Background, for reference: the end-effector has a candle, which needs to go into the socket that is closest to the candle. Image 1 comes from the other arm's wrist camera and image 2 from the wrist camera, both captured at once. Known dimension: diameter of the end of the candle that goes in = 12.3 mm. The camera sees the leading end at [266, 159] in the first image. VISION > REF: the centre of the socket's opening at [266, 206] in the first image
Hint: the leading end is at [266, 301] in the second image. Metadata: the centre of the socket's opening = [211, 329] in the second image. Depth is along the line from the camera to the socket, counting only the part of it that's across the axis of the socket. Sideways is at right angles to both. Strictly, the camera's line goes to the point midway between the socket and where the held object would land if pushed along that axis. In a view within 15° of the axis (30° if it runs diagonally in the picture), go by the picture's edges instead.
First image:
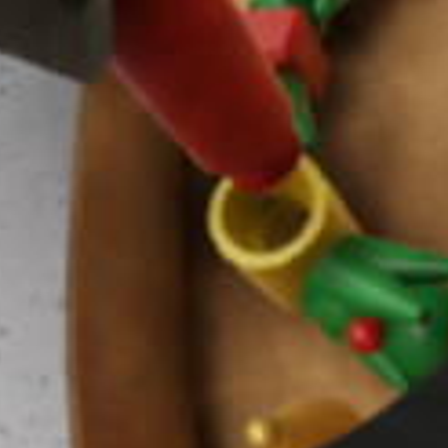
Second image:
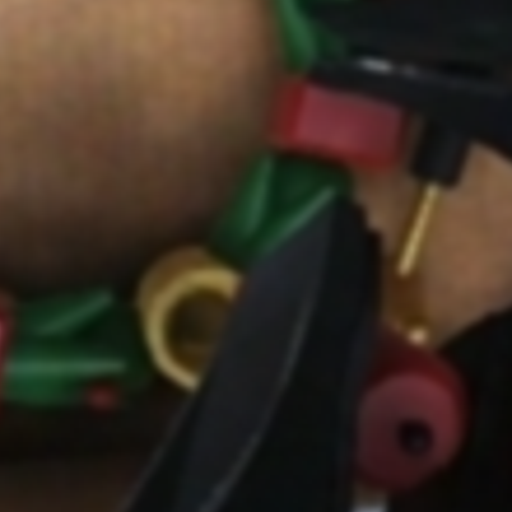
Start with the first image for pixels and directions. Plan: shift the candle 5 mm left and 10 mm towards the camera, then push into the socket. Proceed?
No. That move goes the wrong way. Shift the candle 5 mm left and 10 mm away from the camera. Then guide it straight in.
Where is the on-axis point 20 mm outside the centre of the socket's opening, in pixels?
[222, 152]
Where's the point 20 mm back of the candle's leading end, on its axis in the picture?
[211, 86]
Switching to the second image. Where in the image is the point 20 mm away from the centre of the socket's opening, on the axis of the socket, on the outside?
[227, 354]
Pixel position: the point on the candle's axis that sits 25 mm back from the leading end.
[302, 334]
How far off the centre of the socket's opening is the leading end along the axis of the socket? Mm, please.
25 mm
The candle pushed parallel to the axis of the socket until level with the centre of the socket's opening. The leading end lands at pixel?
[242, 277]
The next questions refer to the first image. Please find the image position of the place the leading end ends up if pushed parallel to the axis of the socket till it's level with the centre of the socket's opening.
[318, 227]
